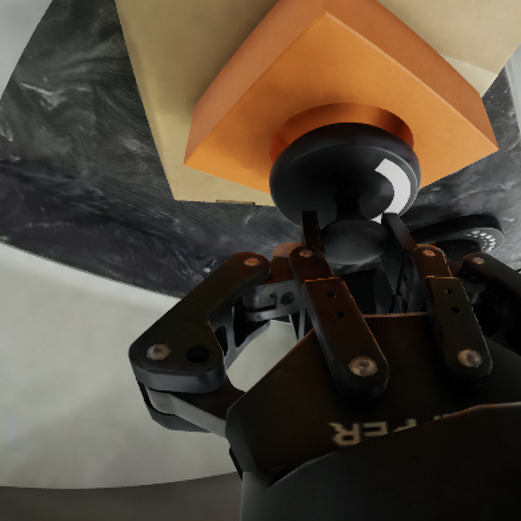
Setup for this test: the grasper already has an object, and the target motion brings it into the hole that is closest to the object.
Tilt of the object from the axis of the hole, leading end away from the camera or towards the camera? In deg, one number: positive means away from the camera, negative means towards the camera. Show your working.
Leading end at (344, 172)
30 mm back along its center line: (349, 221)
If it were straight, that would be at (348, 226)
The difference has a component of 4.4 px towards the camera
At about 0.85 px/mm, that's 4.4 / 0.85 = 5.2 mm
Its rear end leans asin(5.2 / 30) = 10° that way, so its leading end points away from the camera
Answer: 10
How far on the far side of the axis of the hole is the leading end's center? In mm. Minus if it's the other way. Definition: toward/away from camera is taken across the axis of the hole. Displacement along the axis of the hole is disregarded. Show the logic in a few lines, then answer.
Leading end at (344, 172), hole at (341, 151)
Gap along the axis ≈ 12.4 mm
Pushed straight in, it lands at (342, 152)
Its miss has a component of 0.6 px away from the camera
Scale that way ≈ 1.08 px/mm
Offset = 0.6 / 1.08 = 0.6 mm
Answer: 0.6
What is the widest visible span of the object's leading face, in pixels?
131 px
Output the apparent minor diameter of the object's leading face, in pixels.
88 px
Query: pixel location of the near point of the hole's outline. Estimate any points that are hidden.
(337, 103)
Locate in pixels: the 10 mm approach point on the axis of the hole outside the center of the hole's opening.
(343, 167)
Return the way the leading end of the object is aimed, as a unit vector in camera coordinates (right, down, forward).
[0.00, -0.81, 0.59]
